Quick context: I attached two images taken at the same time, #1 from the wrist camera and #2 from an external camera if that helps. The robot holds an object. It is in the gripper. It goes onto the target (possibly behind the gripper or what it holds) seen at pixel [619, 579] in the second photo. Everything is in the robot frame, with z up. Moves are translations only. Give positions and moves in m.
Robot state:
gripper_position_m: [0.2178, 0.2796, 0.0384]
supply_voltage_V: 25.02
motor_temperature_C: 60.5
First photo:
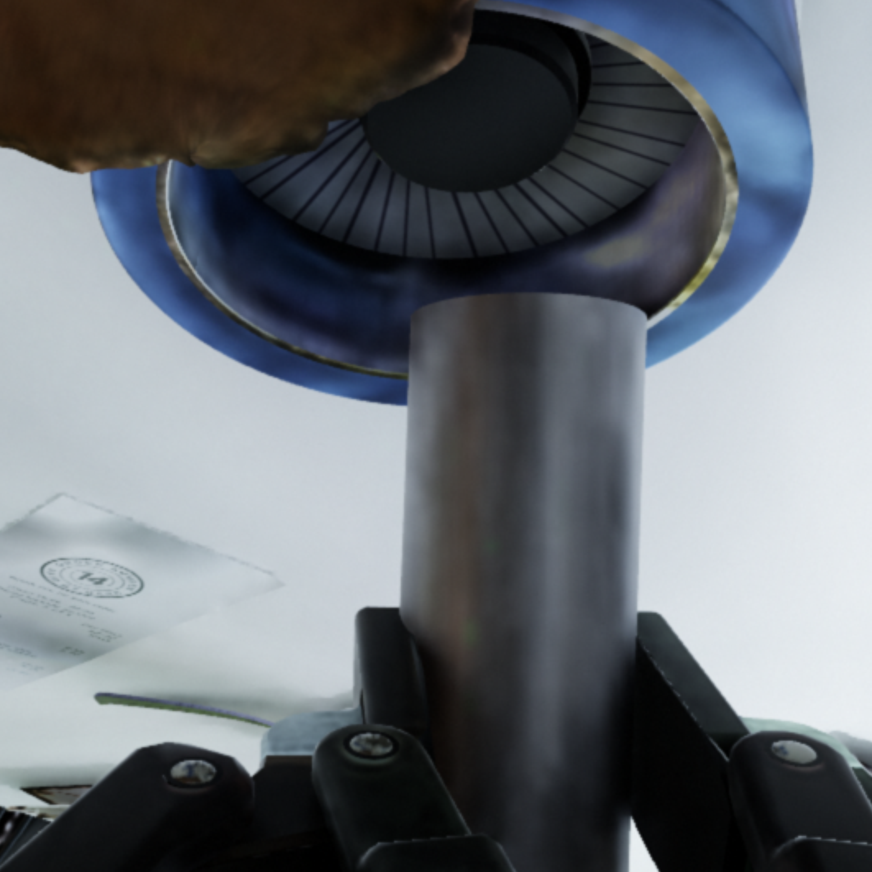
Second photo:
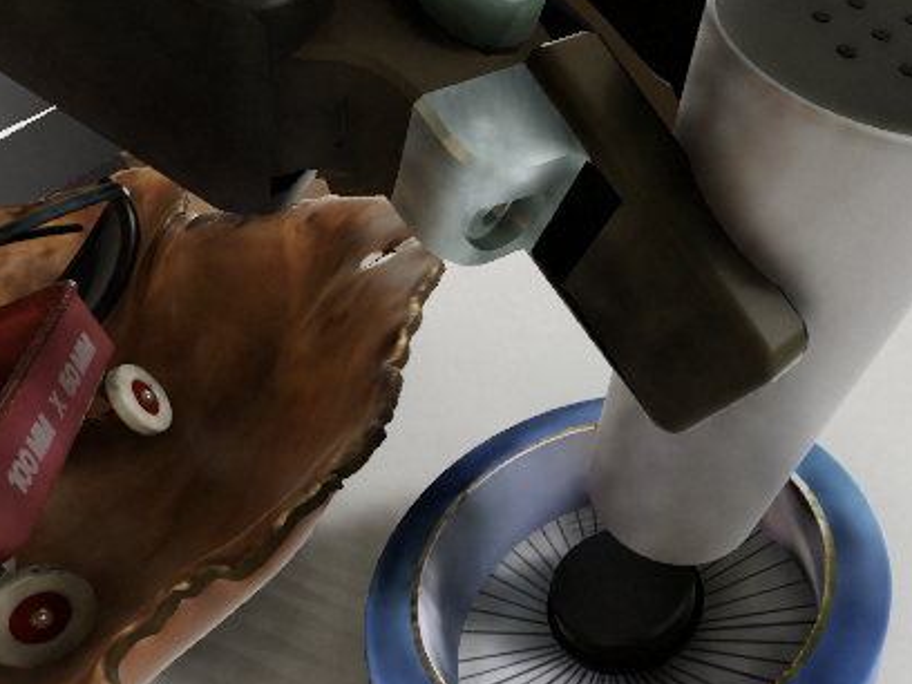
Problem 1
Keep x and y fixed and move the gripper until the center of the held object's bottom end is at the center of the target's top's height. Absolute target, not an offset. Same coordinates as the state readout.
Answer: [0.2178, 0.2796, 0.0134]

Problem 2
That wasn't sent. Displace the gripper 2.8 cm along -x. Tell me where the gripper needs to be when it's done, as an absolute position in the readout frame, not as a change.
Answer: [0.1898, 0.2796, 0.0384]
